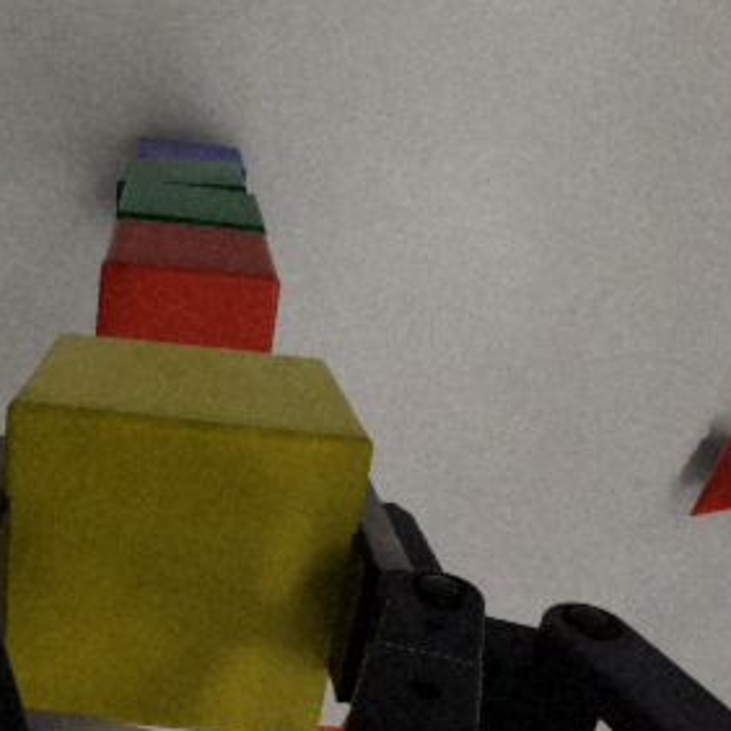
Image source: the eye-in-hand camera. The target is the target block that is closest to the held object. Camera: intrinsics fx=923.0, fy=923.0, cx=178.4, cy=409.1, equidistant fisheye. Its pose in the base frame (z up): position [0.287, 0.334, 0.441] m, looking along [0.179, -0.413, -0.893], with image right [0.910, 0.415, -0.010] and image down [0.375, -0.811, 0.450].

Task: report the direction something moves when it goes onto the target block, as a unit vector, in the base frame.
[0.00, 0.00, -1.00]

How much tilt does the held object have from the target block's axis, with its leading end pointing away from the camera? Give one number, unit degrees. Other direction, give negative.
10

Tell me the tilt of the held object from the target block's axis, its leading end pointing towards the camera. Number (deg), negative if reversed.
-10

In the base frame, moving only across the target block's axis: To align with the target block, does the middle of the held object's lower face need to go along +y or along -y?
-y

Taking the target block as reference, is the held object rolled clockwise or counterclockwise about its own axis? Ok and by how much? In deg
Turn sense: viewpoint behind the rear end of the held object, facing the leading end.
0 deg

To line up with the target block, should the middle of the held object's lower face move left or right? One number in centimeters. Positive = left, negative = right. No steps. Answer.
-0.05

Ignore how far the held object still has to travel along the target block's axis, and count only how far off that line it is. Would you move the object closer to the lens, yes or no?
No

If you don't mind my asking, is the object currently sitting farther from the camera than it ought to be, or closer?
closer
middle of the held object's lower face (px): (178, 471)
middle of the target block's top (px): (182, 352)
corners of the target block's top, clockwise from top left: (100, 261), (281, 279), (258, 436), (89, 420)
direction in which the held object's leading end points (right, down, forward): [0.00, -0.28, 0.96]
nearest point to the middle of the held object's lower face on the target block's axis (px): (179, 531)
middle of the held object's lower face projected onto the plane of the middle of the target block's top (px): (181, 307)
